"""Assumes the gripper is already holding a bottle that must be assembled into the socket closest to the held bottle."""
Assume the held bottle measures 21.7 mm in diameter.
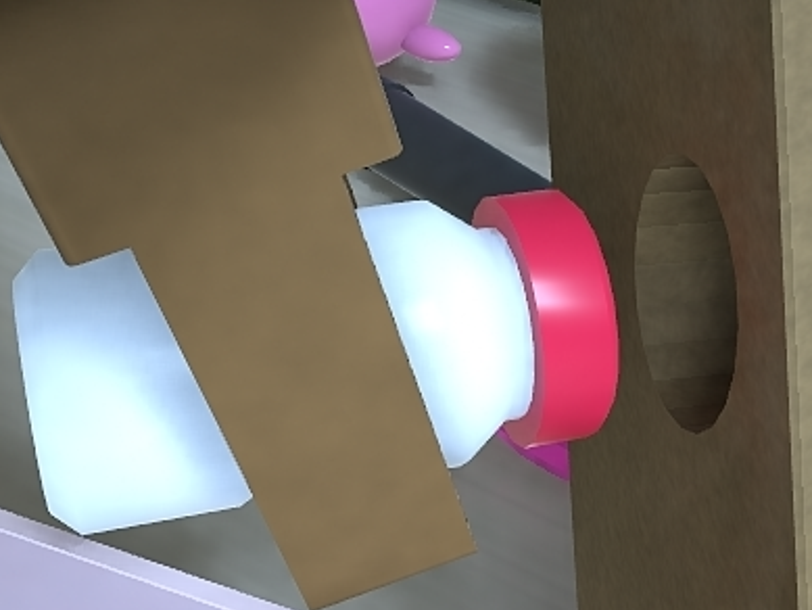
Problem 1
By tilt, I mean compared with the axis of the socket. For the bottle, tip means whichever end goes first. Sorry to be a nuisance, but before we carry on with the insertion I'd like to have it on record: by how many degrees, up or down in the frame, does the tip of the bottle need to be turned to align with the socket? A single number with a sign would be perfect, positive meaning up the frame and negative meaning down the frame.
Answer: -4°
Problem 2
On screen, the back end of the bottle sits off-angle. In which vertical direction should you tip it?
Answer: Up
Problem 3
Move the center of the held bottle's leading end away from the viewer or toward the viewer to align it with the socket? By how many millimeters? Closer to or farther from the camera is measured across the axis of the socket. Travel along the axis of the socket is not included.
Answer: 3.2 mm away
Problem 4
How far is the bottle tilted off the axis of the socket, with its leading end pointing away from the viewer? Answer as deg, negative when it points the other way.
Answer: 1
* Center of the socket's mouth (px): (681, 294)
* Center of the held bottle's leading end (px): (577, 311)
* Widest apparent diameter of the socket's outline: 280 px
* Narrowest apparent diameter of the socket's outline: 101 px
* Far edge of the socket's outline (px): (636, 298)
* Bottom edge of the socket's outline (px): (694, 434)
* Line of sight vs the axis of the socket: 69°
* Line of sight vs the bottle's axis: 72°
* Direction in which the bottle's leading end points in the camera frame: [0.95, -0.15, 0.28]
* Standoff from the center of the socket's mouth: 10.6 mm
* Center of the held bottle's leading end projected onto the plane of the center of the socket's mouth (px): (695, 300)
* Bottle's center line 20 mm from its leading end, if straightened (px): (340, 332)
